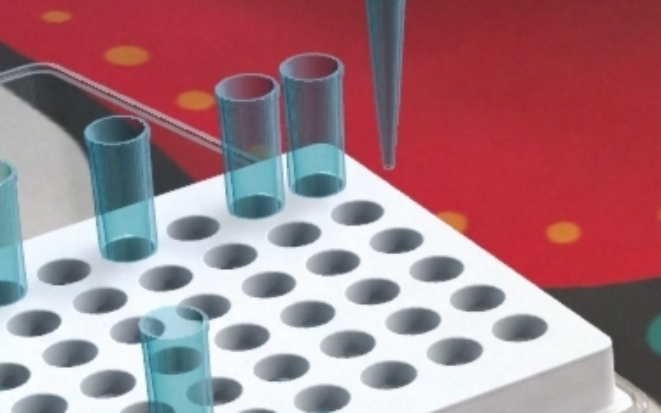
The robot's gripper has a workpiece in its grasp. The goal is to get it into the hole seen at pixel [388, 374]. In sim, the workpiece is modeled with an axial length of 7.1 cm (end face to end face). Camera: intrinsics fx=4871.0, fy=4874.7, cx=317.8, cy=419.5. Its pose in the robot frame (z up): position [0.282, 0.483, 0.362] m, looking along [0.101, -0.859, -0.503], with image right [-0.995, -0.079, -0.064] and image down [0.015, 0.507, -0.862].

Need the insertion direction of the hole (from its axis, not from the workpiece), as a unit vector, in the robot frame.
[0.00, 0.00, -1.00]
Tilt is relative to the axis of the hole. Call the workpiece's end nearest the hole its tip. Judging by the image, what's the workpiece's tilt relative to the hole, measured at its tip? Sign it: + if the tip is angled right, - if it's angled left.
-2°
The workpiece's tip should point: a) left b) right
b
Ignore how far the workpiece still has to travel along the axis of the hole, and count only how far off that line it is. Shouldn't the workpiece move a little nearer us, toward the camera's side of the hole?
Yes
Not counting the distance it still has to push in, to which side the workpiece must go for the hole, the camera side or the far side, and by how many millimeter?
To the camera side, 3.6 mm.
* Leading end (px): [388, 167]
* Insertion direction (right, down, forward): [0.06, 0.86, 0.50]
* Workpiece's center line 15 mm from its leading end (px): [386, 62]
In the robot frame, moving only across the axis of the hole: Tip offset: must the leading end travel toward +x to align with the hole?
Yes
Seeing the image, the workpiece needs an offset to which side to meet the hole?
The left
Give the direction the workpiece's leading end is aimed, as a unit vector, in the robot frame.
[0.03, 0.05, -1.00]
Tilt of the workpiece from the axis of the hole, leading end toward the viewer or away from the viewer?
Toward
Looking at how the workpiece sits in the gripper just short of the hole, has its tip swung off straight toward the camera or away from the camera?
Its tip has swung 3° toward the camera.
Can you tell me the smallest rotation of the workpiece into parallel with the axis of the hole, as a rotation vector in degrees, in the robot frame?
[-3, 2, 0]
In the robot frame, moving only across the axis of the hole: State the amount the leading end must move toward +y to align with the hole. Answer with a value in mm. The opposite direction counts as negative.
+3.7
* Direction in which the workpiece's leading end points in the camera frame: [0.03, 0.89, 0.46]
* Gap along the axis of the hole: 29.4 mm
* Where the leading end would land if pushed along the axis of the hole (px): [400, 360]
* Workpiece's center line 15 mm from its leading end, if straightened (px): [382, 65]
